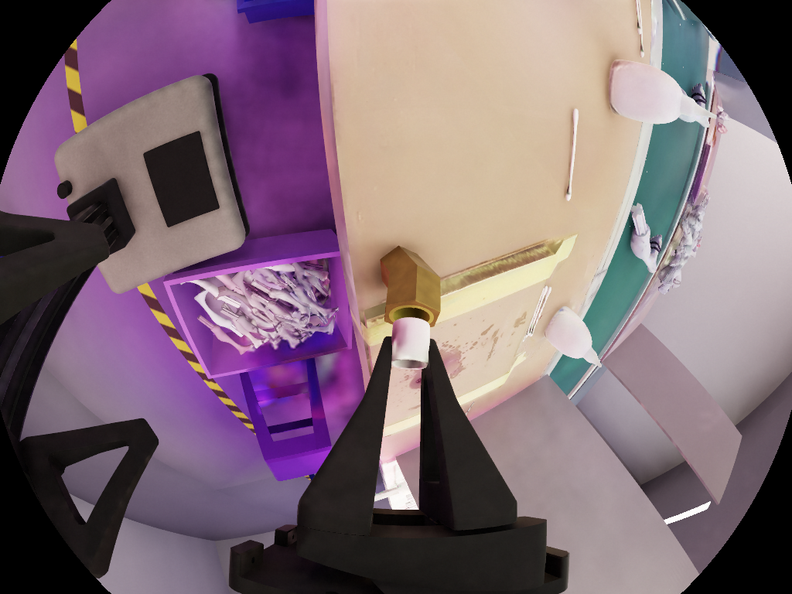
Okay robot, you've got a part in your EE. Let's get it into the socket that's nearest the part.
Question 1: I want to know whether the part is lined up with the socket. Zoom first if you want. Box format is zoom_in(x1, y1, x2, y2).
zoom_in(380, 260, 520, 400)
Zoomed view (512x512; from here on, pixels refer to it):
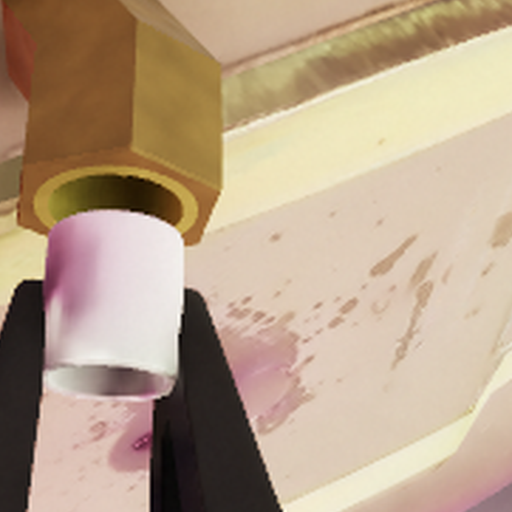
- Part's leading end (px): (115, 238)
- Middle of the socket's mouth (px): (115, 209)
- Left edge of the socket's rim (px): (47, 205)
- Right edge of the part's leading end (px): (183, 242)
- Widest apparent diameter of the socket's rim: 136 px
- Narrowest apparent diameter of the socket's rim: 68 px
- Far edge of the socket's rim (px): (113, 241)
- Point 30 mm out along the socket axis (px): (101, 432)
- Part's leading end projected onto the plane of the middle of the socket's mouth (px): (119, 174)

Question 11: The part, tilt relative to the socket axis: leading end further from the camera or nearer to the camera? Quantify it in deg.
4° nearer

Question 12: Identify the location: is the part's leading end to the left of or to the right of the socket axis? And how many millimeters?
0.2 mm right

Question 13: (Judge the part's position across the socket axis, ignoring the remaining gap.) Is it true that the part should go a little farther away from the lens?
Yes

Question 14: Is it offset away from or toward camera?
Toward
